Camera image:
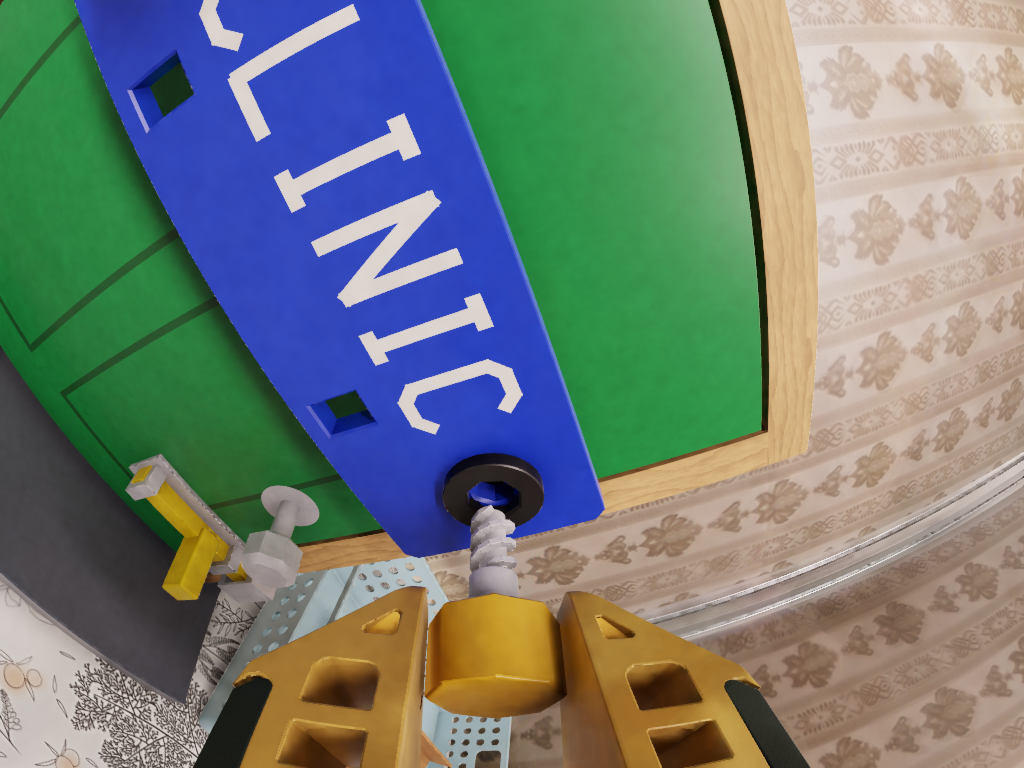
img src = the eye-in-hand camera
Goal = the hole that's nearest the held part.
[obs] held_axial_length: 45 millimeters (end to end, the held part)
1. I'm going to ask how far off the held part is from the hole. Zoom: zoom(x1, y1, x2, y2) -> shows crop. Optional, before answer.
zoom(350, 420, 620, 690)
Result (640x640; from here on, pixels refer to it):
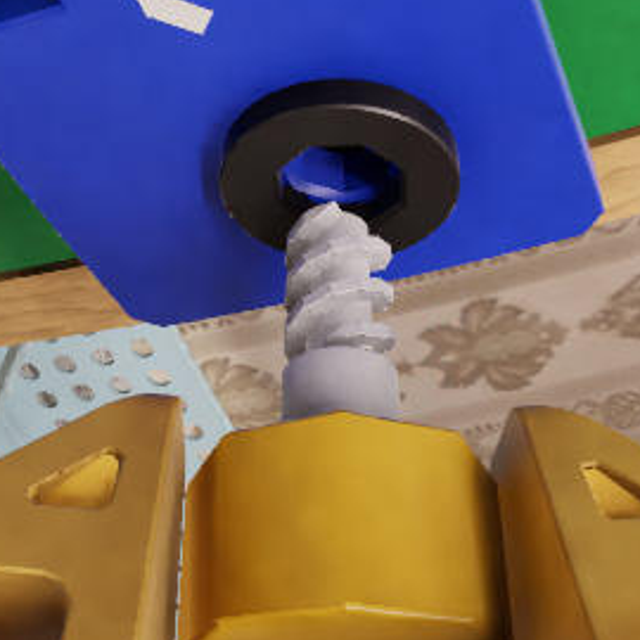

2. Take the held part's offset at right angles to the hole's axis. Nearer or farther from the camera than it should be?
farther

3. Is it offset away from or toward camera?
Away

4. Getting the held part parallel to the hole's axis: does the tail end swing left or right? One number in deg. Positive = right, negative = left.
-1
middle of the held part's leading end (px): (337, 228)
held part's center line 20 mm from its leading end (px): (340, 400)
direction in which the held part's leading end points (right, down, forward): [-0.04, -0.58, 0.82]
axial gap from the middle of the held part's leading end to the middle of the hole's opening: 2.7 mm
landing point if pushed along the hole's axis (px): (337, 208)
